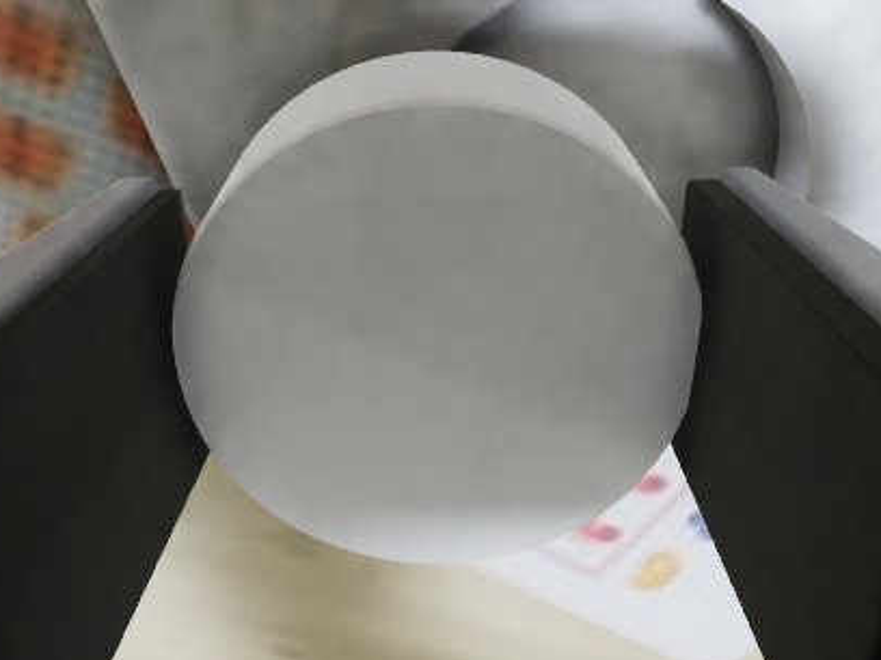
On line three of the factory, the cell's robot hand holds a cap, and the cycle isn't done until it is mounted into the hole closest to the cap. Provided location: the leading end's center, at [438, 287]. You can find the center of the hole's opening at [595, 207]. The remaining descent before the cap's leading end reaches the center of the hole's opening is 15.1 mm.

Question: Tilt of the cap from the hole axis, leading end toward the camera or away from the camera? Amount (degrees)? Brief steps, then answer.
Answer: If it were straight, the cap would be seen about 27° from end-on
It's seen about 25° from end-on
Its back end leans 27 - 25 = 2° toward the camera, so its leading end points away from the camera
Final answer: Away, 2 degrees
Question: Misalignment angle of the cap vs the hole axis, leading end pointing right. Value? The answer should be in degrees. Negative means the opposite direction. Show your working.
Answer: Leading end at [438, 287]
10 mm back along its center line: [438, 327]
If it were straight, that would be at [438, 329]
The difference has a component of 0.4 px right
At about 9.2 px/mm, that's 0.4 / 9.2 = 0.0 mm
Its back end leans asin(0.0 / 10) = 0° that way
Final answer: 0
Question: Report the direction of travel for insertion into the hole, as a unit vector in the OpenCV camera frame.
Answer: [-0.02, -0.57, 0.82]
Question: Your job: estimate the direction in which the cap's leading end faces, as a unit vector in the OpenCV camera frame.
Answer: [-0.02, -0.55, 0.83]
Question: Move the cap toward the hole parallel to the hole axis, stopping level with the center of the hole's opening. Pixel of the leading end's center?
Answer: [437, 235]
